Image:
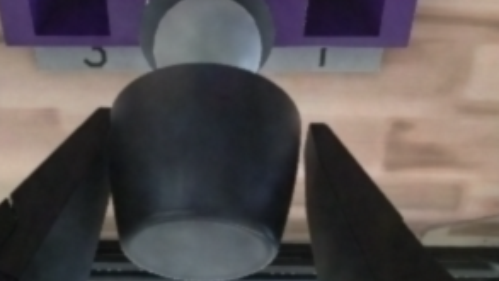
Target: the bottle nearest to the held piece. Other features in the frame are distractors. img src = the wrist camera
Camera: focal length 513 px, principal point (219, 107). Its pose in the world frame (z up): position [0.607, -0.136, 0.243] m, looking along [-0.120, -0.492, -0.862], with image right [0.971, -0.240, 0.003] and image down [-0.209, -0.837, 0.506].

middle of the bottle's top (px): (207, 73)
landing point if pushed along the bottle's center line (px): (207, 73)
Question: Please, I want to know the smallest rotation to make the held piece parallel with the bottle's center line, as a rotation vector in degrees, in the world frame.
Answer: [-18, 7, 0]
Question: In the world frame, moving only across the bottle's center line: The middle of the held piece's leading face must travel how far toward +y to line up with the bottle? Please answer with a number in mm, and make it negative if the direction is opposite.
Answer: 0.2
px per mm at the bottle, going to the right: 3.5
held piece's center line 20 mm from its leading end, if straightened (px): (203, 182)
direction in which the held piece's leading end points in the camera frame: [0.03, -0.76, 0.65]
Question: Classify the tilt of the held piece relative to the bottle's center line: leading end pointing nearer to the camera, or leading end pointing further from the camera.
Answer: nearer
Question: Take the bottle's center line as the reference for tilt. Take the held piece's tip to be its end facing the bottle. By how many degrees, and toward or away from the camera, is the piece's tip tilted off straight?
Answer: 19 degrees, toward the camera.
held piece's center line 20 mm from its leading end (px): (201, 203)
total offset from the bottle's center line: 0.3 mm
